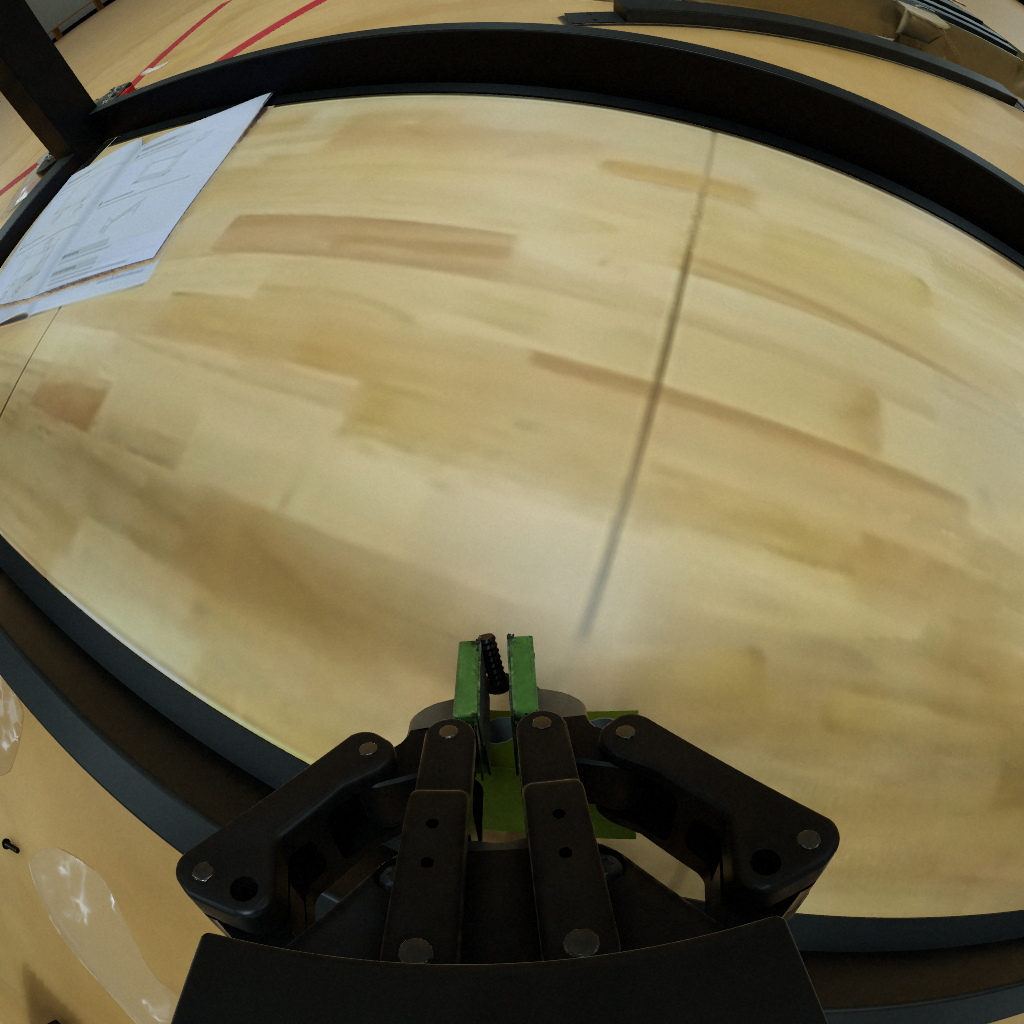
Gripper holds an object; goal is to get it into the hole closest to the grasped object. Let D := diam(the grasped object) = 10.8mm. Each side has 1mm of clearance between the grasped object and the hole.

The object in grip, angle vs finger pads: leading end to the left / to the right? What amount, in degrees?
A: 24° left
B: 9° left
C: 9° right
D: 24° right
C
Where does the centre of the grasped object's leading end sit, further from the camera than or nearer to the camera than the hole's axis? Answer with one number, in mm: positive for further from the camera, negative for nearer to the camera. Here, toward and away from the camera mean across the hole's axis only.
5.5
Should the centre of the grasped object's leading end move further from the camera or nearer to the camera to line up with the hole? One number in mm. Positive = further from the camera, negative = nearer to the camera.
-5.5
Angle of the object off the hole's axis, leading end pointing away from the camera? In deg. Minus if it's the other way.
-6
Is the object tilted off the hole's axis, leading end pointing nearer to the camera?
yes
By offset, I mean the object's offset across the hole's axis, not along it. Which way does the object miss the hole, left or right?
right
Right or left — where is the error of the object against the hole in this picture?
Right
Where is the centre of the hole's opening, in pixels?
(499, 730)
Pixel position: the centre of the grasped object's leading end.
(500, 690)
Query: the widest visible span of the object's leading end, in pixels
29
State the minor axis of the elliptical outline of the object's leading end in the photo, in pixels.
13
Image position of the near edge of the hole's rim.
(502, 742)
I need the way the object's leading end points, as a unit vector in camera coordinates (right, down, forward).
[0.23, 0.96, 0.15]
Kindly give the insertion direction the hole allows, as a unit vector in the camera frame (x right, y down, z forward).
[0.20, 0.95, 0.26]
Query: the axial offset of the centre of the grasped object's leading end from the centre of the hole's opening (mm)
11.4
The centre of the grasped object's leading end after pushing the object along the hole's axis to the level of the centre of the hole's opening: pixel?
(507, 717)
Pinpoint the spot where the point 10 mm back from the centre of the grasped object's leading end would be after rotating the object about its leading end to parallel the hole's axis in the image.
(493, 664)
